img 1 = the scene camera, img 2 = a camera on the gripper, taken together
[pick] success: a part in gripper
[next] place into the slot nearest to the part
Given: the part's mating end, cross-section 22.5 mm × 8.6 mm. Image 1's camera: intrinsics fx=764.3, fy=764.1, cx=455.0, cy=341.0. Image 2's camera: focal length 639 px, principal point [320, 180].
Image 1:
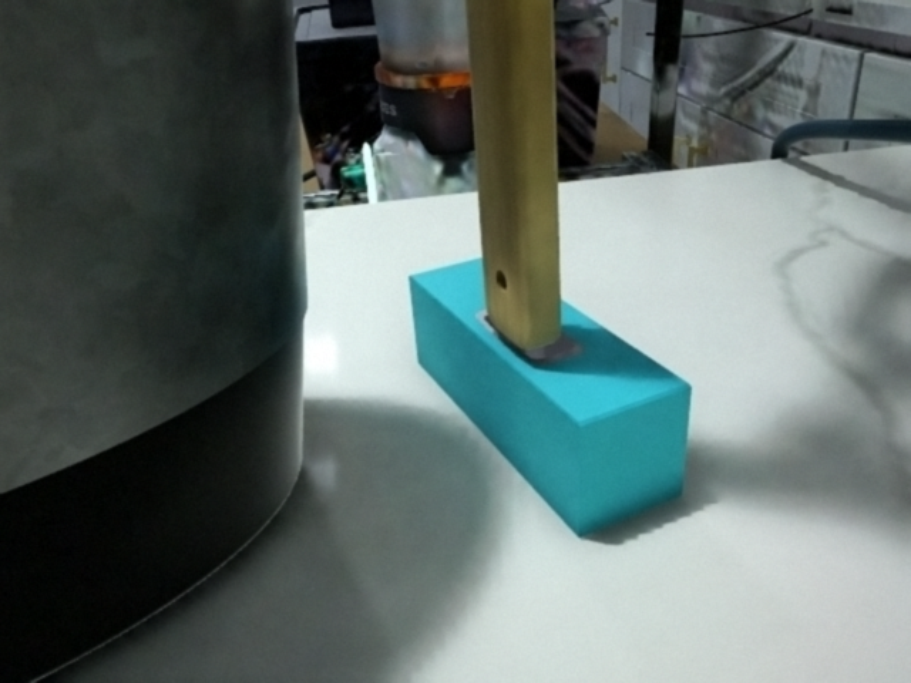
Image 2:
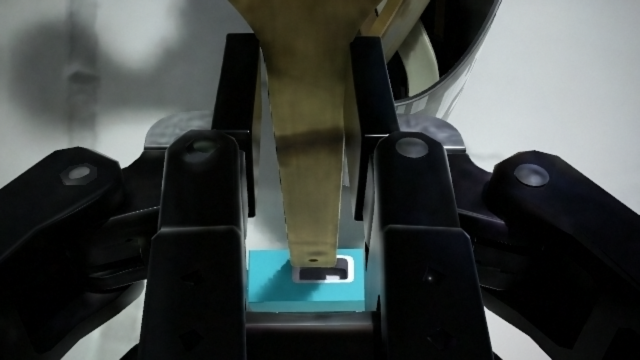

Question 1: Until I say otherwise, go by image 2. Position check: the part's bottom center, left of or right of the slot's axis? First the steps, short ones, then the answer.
Bottom at [313, 259], slot at [322, 268]
Gap along the axis ≈ 2.5 mm
Pushed straight in, it lands at [313, 261]
Its miss has a component of 9.3 px left
Scale that way ≈ 1.99 px/mm
Offset = 9.3 / 1.99 = 4.7 mm
=> left
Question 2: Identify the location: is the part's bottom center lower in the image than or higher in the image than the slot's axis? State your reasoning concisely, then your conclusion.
Bottom at [313, 259], slot at [322, 268]
Gap along the axis ≈ 2.5 mm
Pushed straight in, it lands at [313, 261]
Its miss has a component of 7.5 px up in the image
Scale that way ≈ 1.95 px/mm
Offset = 7.5 / 1.95 = 3.8 mm
=> higher
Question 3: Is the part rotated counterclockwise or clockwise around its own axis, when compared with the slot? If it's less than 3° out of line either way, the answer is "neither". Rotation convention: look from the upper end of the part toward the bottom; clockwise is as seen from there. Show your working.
Across its bottom, its midline runs from [294, 259] to [332, 260]
Matched to the slot, that would run from [294, 260] to [332, 259]
So it's rolled about 1° clockwise
=> neither
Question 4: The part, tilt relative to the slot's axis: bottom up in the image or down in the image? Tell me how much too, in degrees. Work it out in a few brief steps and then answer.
Bottom at [313, 259]
50 mm back along its center line: [312, 229]
If it were straight, that would be at [311, 230]
The difference has a component of 1.7 px up in the image
At about 2.25 px/mm, that's 1.7 / 2.25 = 0.8 mm
Its upper end leans asin(0.8 / 50) = 1° that way, so its bottom points down in the image
=> down, 1°
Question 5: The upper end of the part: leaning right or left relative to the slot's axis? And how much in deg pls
right, 1°
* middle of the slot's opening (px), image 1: [525, 331]
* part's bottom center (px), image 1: [521, 334]
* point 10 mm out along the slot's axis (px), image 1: [524, 292]
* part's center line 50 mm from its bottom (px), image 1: [508, 106]
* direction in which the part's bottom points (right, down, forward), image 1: [0.09, 0.88, 0.47]
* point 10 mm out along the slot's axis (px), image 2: [322, 263]
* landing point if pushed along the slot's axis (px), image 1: [521, 344]
